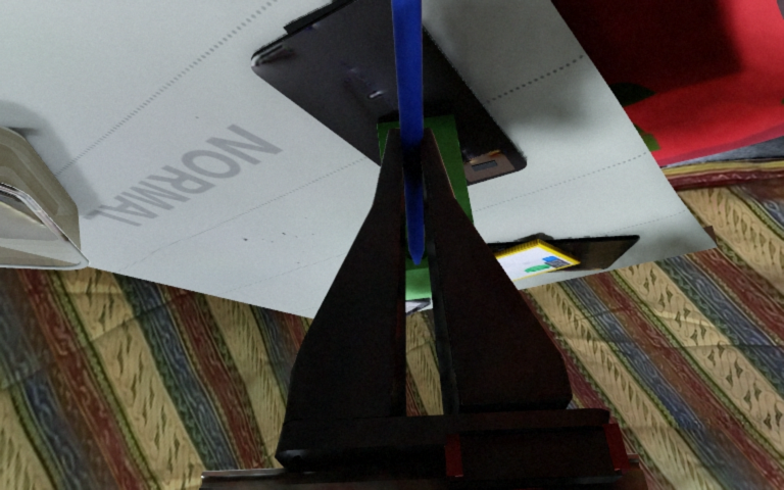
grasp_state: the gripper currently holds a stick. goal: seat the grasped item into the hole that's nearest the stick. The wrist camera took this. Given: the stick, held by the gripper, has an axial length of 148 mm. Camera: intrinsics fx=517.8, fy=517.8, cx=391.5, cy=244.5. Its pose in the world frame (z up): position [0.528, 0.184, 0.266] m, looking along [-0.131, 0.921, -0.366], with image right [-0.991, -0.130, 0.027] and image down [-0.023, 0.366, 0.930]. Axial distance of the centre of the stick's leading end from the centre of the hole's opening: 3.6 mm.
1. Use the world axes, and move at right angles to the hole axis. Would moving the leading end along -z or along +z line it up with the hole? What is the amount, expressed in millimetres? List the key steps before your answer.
Move right ≈ -0.3 mm, along [-0.98, -0.17, 0.05]
Move farther from the camera ≈ 8.4 mm, along [-0.05, -0.01, -1.00]
z: -0.3 × 0.05 + 8.4 × -1.0 = -8.4 mm
Answer: 8.4 mm -z
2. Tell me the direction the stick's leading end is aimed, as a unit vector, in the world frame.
[-0.19, 0.97, 0.14]
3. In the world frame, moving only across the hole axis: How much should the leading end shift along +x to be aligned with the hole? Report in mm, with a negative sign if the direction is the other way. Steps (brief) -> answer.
Move right ≈ -0.3 mm, along [-0.98, -0.17, 0.05]
Move farther from the camera ≈ 8.4 mm, along [-0.05, -0.01, -1.00]
x: -0.3 × -0.98 + 8.4 × -0.05 = -0.1 mm
Answer: -0.1
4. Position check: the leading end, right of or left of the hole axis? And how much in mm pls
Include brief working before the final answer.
Leading end at (417, 263), hole at (416, 247)
Gap along the axis ≈ 3.6 mm
Pushed straight in, it lands at (417, 266)
Its miss has a component of 0.7 px right
Scale that way ≈ 2.46 px/mm
Offset = 0.7 / 2.46 = 0.3 mm
Answer: 0.3 mm right
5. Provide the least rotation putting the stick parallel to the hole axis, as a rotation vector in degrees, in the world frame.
[-8, -1, -1]
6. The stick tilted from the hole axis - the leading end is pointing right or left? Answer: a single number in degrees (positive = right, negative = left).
1
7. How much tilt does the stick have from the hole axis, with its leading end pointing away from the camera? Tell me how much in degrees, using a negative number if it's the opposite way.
-8
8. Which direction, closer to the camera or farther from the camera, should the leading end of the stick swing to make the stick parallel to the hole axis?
farther
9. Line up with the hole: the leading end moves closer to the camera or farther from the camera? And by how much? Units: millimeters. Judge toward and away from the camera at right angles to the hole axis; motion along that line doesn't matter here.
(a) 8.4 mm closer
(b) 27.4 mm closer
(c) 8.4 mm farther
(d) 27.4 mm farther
c
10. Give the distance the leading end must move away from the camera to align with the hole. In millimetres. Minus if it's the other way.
8.4
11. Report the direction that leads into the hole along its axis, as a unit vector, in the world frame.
[-0.17, 0.98, 0.00]
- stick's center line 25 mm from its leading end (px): (415, 231)
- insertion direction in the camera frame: [0.04, 0.36, 0.93]
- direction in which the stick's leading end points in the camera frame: [0.06, 0.49, 0.87]
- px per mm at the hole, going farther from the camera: 2.3
